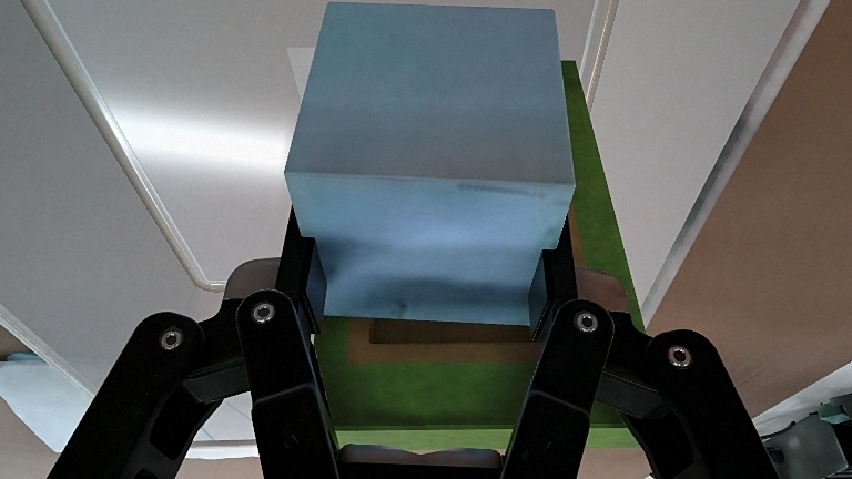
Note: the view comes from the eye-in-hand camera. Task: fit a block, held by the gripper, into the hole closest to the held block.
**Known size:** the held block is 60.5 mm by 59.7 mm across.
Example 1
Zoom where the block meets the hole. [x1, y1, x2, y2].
[240, 9, 710, 479]
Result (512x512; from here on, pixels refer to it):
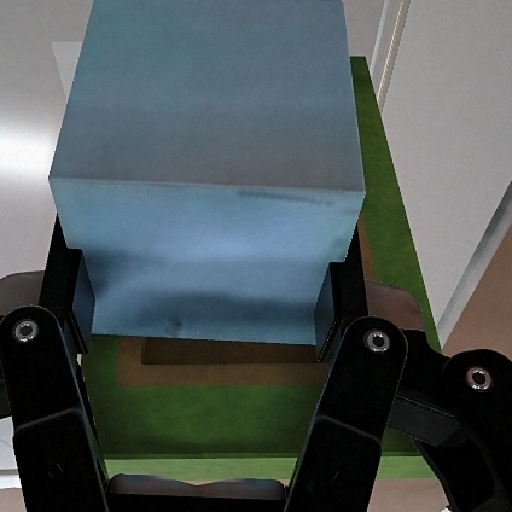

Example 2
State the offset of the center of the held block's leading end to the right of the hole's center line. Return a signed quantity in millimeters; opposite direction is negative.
-11.9

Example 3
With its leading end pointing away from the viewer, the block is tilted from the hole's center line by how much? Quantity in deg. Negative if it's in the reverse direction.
1

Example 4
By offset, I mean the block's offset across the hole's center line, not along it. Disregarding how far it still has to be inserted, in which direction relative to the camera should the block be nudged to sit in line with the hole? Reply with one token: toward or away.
toward

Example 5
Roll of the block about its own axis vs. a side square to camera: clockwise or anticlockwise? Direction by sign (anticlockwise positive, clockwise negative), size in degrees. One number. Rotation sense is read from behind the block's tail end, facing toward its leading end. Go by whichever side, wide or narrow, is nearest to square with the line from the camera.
-2

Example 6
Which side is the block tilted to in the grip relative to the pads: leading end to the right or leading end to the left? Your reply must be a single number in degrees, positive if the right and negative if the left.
0

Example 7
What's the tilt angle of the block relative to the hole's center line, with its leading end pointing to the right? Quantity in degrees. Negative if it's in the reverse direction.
0

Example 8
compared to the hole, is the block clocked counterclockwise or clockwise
clockwise

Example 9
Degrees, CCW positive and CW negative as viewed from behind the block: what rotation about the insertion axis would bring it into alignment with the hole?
4°

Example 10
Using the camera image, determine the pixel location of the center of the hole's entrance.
(249, 268)

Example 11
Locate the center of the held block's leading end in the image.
(209, 246)

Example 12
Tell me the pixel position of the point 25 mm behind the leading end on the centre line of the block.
(211, 189)

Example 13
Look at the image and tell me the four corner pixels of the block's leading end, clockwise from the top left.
(120, 165), (309, 173), (319, 346), (90, 334)

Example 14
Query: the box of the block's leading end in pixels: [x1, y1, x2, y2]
[90, 165, 319, 346]

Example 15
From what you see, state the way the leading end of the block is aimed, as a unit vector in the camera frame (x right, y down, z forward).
[0.00, 0.58, 0.81]

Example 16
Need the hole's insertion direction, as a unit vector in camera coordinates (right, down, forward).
[-0.01, 0.60, 0.80]

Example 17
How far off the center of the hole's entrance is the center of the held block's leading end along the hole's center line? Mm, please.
5.8 mm

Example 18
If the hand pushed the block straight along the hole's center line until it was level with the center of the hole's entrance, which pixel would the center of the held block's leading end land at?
(209, 258)

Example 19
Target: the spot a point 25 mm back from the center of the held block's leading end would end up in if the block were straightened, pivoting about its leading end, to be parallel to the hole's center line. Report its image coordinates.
(211, 188)

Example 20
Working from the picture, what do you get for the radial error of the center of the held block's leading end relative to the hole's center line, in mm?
12.2
